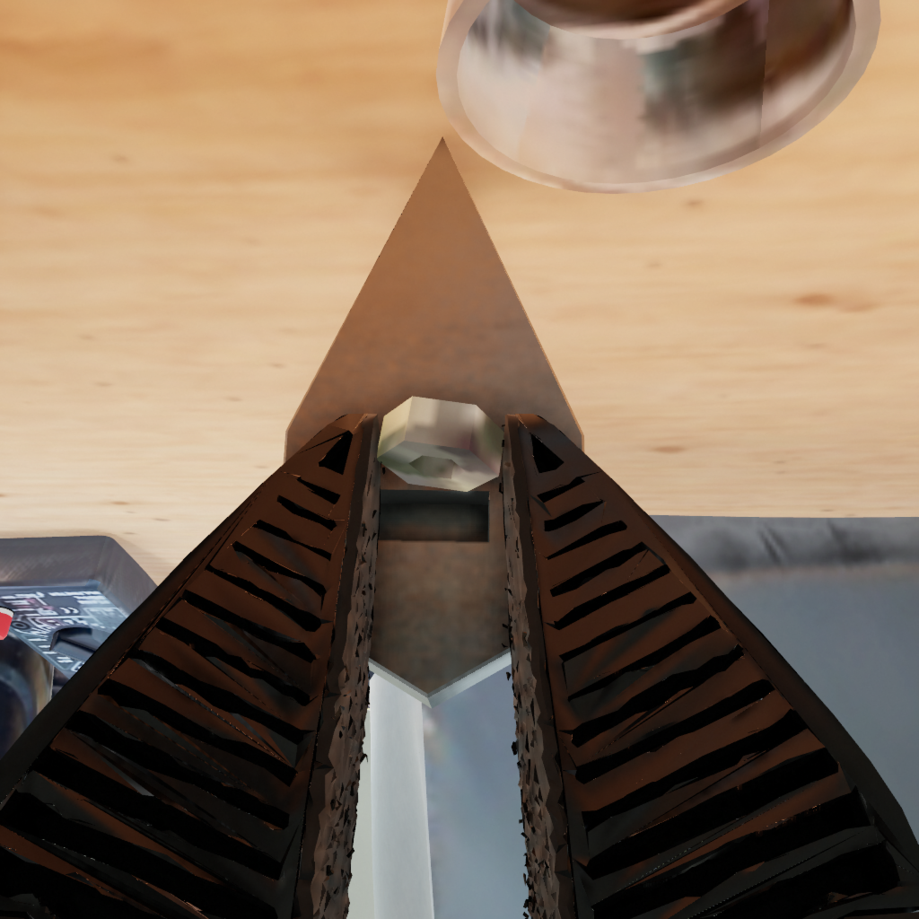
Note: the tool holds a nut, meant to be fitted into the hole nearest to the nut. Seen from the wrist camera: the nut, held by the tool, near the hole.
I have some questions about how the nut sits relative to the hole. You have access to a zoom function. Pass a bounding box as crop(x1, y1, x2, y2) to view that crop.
crop(330, 330, 620, 620)
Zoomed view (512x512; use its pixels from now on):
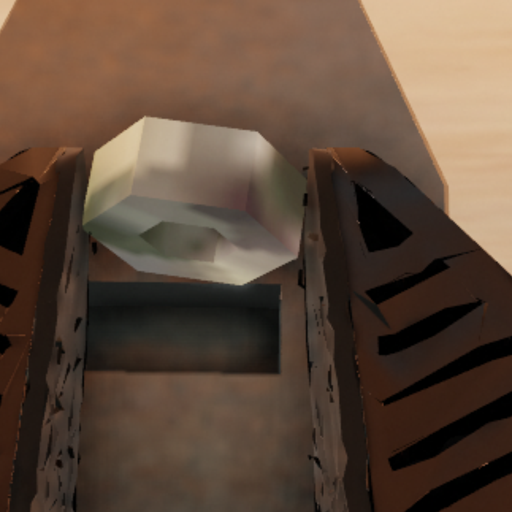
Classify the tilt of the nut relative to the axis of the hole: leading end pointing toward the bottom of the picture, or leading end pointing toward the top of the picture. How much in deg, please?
Down, 6 deg
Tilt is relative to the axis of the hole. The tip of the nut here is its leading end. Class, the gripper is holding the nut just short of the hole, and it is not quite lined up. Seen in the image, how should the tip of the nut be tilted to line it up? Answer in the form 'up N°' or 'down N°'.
up 6°
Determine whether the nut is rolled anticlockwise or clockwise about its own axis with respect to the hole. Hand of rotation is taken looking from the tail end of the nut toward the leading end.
Clockwise
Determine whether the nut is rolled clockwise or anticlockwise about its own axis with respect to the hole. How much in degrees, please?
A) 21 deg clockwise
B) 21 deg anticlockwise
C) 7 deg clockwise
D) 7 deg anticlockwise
C
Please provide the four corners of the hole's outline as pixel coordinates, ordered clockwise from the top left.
(81, 281), (281, 284), (280, 374), (77, 370)
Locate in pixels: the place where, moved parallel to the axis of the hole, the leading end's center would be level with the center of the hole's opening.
(201, 329)
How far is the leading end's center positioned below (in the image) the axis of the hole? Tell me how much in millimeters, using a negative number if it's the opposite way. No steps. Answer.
0.2
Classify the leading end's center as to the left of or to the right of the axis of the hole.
Right
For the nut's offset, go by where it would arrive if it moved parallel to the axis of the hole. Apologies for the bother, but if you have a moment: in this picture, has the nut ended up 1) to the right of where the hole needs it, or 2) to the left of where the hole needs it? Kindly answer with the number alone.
1
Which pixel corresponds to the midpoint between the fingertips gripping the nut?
(196, 177)
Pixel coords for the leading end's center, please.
(195, 241)
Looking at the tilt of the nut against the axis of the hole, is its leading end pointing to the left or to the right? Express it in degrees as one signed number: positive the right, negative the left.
-1
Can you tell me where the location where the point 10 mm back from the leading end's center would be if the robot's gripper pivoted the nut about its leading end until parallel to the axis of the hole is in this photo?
(192, 188)
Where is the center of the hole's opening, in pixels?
(180, 327)
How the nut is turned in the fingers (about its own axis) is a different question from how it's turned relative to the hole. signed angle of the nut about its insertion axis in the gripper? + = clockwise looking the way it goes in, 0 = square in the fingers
+8°
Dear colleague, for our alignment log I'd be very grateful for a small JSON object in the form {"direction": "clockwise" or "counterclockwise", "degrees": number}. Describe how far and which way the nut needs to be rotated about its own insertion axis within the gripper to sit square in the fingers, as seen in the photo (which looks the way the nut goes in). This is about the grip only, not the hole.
{"direction": "counterclockwise", "degrees": 8}
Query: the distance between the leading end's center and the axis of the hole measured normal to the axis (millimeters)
1.6 mm
